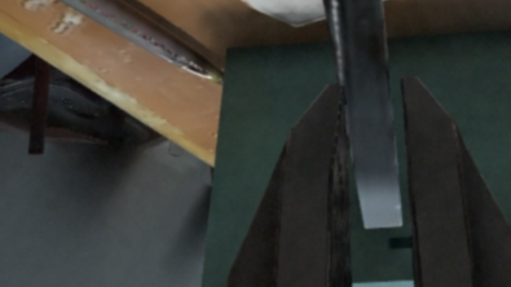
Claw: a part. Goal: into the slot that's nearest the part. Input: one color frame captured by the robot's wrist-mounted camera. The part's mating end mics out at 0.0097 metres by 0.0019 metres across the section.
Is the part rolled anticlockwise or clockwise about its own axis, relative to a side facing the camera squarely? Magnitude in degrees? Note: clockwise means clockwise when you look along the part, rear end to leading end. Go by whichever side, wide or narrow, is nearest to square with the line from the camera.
Clockwise, 5.6°
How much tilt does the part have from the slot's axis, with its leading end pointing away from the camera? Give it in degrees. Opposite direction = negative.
-8.4
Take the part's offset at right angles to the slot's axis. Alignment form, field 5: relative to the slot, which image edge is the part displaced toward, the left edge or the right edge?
Left edge
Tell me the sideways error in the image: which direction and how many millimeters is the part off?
Left, 5.6 mm
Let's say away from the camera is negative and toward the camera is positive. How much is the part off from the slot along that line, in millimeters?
-2.0 mm
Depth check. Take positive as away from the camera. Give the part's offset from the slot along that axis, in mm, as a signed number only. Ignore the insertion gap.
+2.0
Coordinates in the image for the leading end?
(383, 224)
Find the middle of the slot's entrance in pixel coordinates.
(408, 242)
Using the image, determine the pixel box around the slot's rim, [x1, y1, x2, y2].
[387, 235, 428, 249]
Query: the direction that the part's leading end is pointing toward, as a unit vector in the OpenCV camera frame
[0.08, 0.67, 0.74]
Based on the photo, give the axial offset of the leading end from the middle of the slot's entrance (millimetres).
10.8 mm
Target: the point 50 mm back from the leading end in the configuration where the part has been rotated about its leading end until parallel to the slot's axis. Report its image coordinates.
(368, 139)
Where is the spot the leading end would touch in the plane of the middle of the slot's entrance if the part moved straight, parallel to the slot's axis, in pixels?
(385, 237)
